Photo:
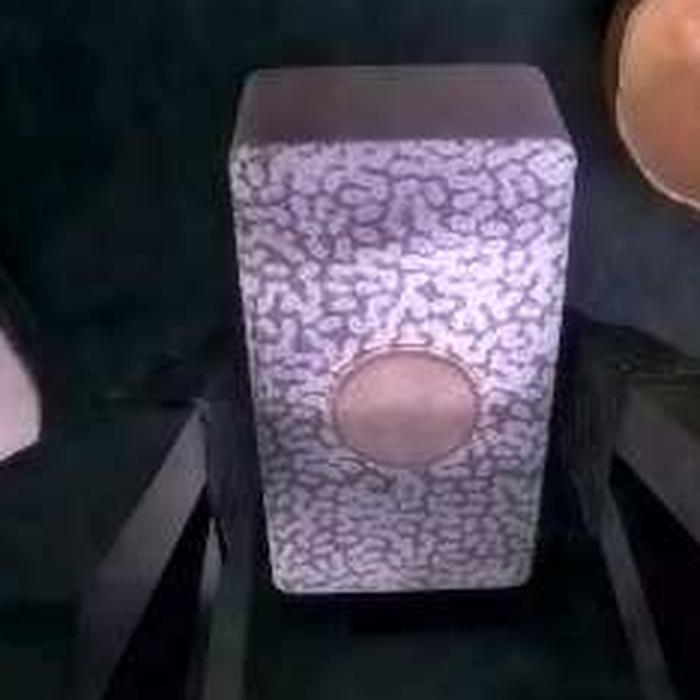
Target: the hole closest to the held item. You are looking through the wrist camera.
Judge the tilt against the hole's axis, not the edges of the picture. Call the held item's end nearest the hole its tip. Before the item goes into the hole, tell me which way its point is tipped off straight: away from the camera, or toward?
Away

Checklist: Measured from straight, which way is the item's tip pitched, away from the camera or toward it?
The tip is pitched 6° away from the camera.

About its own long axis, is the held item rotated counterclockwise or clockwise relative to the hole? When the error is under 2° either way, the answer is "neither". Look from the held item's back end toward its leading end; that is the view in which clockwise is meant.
neither

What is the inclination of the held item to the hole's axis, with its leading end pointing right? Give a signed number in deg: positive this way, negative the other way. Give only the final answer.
-1

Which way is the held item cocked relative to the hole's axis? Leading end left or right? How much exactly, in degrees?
1° left

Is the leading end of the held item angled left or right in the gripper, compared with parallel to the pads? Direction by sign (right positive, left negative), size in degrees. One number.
0

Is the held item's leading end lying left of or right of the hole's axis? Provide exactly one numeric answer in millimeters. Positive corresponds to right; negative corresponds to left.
-10.2

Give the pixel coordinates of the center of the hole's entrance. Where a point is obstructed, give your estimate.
(466, 577)

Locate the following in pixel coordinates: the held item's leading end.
(399, 539)

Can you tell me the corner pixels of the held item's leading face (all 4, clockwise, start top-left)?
(281, 492), (511, 485), (528, 588), (276, 596)

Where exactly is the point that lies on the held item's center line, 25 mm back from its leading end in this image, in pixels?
(401, 412)

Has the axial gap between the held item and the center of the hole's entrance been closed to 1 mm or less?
no

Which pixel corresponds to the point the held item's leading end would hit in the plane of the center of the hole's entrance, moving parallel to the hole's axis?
(399, 579)

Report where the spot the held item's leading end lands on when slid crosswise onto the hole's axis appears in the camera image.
(468, 537)
